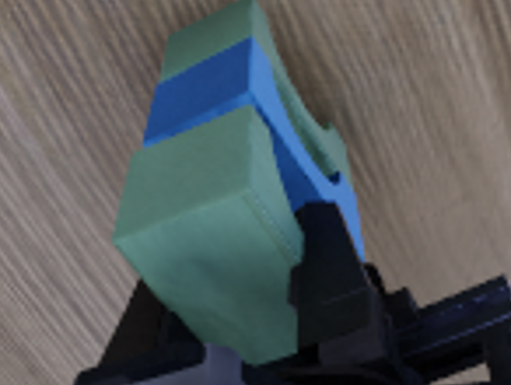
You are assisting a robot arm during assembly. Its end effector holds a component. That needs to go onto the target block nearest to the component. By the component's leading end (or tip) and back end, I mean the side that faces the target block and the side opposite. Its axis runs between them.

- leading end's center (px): (256, 224)
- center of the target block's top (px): (258, 208)
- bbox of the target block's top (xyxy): [138, 89, 367, 305]
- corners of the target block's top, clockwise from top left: (138, 144), (251, 89), (367, 263), (265, 305)
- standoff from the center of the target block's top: 8.6 mm
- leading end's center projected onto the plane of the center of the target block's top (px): (256, 201)
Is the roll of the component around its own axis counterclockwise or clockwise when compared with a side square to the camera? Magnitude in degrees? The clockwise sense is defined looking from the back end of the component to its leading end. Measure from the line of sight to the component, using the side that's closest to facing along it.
counterclockwise, 29°
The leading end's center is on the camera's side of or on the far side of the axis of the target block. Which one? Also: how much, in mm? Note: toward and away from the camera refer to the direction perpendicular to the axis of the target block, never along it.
camera's side, 2.1 mm
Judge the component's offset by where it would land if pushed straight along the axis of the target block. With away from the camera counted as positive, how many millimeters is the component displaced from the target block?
-2.1 mm
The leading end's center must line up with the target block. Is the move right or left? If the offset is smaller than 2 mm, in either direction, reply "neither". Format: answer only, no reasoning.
neither
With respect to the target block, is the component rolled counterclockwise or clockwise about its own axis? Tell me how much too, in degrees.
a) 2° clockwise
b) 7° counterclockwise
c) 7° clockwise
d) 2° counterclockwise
a
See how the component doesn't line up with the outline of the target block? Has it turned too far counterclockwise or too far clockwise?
clockwise
